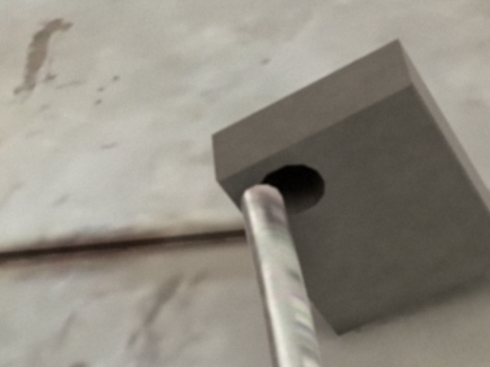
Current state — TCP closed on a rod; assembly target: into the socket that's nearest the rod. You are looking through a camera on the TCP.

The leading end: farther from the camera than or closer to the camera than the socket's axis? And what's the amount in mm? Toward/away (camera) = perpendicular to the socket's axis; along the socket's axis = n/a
2.5 mm closer
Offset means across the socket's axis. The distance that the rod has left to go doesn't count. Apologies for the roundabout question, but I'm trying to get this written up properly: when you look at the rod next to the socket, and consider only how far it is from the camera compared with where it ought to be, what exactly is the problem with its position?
It's too close to the camera
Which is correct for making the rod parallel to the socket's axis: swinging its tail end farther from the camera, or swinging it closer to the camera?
farther
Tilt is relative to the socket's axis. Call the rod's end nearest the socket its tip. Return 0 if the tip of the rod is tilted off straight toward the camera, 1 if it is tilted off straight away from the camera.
1
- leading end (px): [261, 201]
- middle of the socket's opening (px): [291, 190]
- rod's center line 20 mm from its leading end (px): [267, 257]
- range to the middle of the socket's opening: 27.8 cm
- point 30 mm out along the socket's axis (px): [306, 280]
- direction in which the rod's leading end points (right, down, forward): [-0.01, -0.61, 0.79]
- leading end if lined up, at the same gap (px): [294, 204]
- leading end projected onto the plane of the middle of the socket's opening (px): [259, 186]
